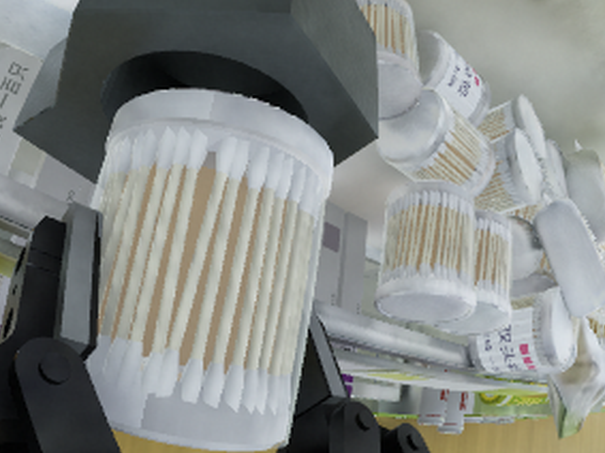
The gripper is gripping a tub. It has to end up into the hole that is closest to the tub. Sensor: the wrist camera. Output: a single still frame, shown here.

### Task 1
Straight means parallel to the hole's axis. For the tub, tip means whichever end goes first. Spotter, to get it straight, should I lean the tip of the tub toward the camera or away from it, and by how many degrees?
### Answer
Away from the camera, 5°
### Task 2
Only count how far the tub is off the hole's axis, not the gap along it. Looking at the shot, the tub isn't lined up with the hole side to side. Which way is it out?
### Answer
Right
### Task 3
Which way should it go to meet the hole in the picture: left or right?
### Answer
Left
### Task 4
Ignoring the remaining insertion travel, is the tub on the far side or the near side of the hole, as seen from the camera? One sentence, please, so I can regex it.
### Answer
It is on the near side.
